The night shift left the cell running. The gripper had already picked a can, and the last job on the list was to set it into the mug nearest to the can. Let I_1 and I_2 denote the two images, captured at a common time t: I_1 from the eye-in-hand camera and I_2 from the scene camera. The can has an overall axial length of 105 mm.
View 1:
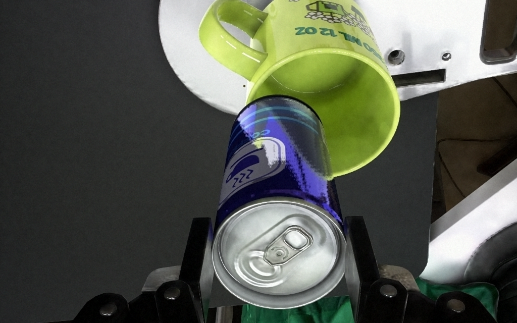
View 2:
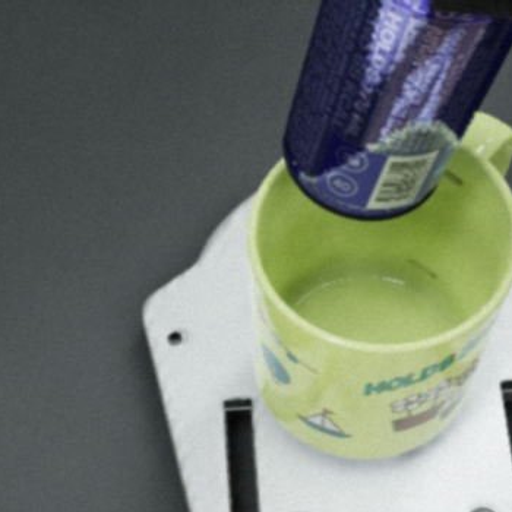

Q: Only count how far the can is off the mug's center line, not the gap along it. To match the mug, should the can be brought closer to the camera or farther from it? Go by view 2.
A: Closer

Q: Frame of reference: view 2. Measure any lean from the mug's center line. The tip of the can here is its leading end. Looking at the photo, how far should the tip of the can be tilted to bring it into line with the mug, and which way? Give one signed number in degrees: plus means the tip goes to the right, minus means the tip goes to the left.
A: 10°

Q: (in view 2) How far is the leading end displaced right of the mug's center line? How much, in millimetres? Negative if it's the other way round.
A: -9.8
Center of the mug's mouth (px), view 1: (322,119)
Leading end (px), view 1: (277,137)
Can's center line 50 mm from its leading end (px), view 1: (278,184)
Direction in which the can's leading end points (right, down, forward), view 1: [0.03, -0.47, 0.88]
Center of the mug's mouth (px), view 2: (383,230)
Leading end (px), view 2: (362,152)
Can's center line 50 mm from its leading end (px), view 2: (405,45)
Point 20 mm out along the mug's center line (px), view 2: (389,194)
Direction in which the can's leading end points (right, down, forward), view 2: [-0.05, 0.38, 0.92]
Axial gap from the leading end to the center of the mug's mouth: 6.2 mm
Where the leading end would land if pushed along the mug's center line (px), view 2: (361,164)
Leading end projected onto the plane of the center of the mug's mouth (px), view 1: (277,131)
